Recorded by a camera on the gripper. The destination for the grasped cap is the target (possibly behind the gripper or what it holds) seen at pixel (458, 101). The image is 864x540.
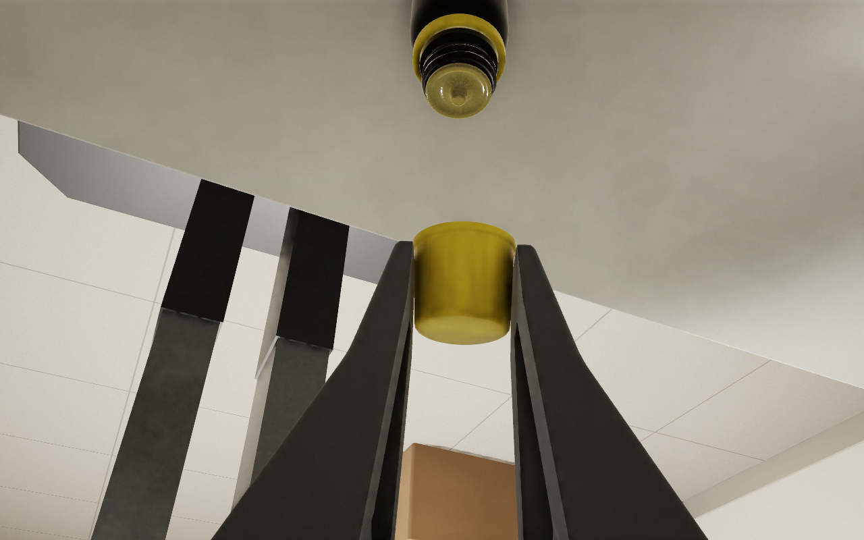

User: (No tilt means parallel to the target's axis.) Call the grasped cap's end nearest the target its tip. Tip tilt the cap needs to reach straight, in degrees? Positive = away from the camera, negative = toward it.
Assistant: +14°
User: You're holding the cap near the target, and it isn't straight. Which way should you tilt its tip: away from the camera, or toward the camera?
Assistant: away
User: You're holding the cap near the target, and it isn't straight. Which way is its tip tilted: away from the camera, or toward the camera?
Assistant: toward
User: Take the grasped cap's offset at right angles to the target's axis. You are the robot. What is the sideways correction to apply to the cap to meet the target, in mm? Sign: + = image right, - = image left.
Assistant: -1.5 mm
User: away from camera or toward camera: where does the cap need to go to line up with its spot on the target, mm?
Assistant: toward camera, 8.2 mm
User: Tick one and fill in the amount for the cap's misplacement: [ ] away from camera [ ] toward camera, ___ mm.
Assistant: Away from camera, 8.2 mm
